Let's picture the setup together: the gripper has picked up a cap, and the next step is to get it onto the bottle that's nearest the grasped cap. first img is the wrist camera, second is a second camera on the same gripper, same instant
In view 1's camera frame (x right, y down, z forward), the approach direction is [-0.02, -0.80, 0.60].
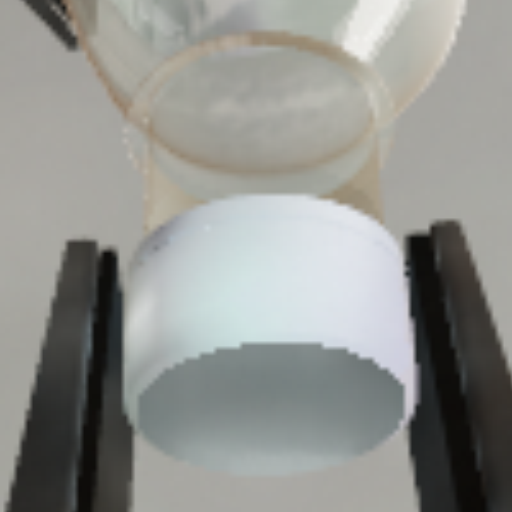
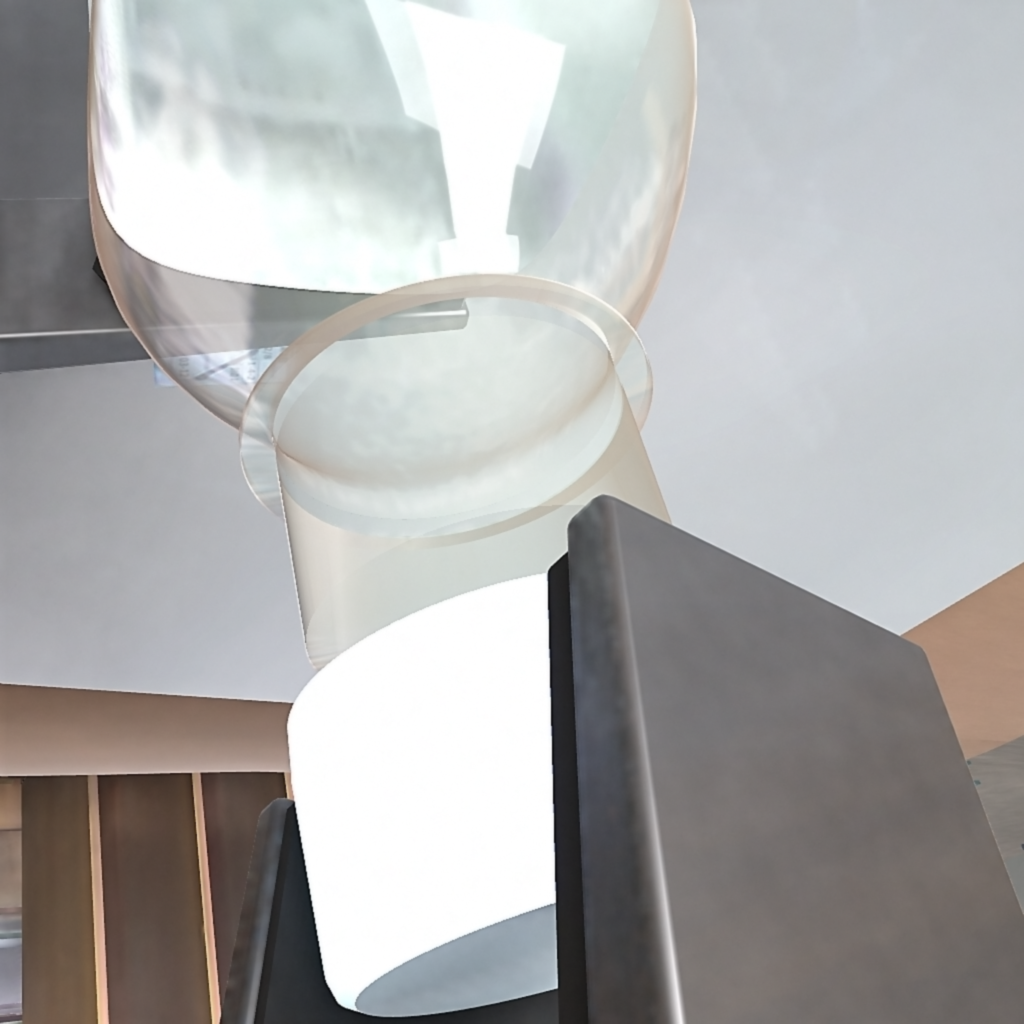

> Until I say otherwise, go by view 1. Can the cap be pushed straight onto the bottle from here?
Yes. It's lined up and straight, so push it straight on.
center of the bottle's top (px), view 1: (264, 241)
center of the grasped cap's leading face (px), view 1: (266, 280)
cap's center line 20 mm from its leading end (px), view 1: (271, 410)
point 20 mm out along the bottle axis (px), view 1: (268, 364)
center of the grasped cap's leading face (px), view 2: (516, 687)
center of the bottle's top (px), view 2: (499, 616)
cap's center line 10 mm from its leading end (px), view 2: (549, 804)
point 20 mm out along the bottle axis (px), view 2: (558, 847)
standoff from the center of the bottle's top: 6.7 mm
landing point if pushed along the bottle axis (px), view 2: (498, 616)
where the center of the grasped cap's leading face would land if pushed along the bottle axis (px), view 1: (264, 240)

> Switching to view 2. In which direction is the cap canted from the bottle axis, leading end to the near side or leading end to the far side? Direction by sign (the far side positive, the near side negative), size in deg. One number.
-0.4

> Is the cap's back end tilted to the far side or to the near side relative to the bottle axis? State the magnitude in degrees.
far side, 0.4°
